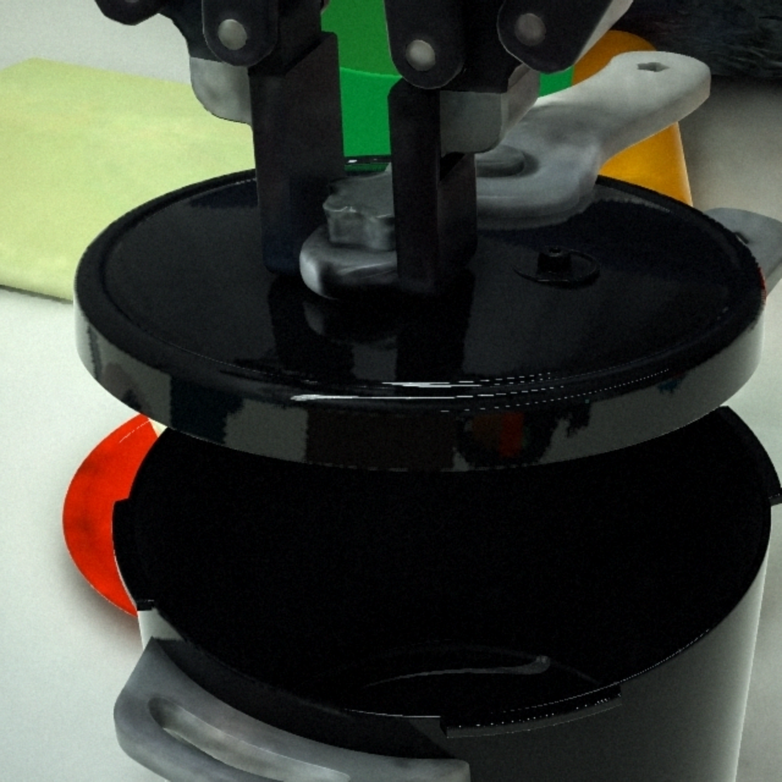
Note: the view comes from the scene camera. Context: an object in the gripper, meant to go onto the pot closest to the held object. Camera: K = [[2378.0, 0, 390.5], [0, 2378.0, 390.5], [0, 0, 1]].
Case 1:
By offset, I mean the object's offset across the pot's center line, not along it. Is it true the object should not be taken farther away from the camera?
Yes

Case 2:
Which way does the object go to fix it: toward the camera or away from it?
Toward the camera, 25.3 mm.

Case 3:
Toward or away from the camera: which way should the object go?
Toward the camera

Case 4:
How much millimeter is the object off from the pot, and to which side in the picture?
4.5 mm to the left

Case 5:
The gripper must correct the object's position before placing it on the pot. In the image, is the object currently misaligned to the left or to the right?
To the left

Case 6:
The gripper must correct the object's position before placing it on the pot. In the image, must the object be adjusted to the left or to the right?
To the right

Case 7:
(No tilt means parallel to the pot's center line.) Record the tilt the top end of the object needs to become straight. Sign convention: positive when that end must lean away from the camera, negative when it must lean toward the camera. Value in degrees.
-10°

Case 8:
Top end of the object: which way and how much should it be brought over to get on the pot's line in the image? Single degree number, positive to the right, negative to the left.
-2°

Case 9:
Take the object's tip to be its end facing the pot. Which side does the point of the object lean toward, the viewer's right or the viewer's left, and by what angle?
The viewer's left, 2°
